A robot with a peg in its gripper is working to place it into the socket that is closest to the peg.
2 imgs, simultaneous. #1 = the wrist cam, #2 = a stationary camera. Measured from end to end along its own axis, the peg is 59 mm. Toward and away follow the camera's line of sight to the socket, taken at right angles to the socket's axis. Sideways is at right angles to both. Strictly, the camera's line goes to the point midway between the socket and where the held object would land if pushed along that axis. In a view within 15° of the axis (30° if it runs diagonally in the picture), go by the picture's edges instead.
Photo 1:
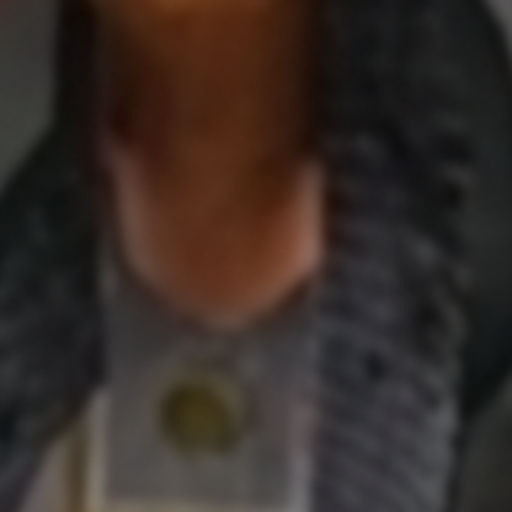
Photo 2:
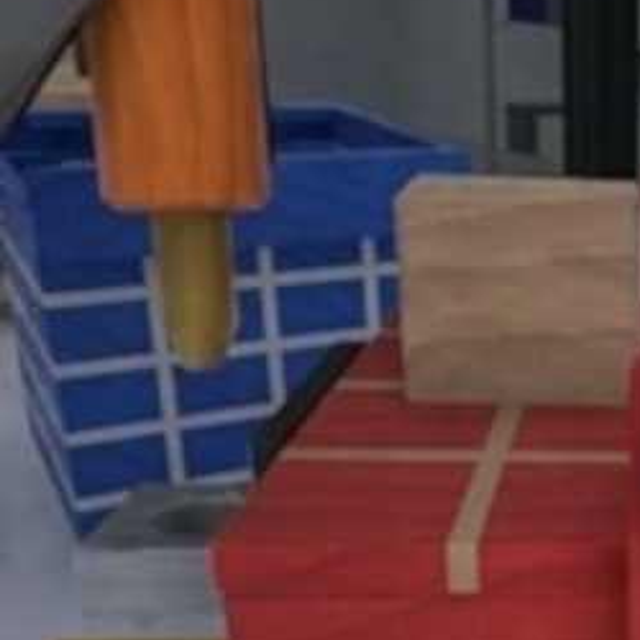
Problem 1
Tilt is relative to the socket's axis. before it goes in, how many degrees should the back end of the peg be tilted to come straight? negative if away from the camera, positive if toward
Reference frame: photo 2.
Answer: +9°
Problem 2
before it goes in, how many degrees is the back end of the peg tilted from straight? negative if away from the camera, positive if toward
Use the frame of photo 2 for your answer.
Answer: -9°
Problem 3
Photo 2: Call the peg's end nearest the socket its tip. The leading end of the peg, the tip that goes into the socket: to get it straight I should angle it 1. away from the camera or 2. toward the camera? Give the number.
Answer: 1
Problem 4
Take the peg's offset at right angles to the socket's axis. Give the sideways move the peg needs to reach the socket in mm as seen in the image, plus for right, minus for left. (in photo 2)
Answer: -1.7 mm
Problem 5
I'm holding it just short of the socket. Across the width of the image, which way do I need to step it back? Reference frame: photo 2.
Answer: To the left.
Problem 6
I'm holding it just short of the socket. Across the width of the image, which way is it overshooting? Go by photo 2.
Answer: To the right.
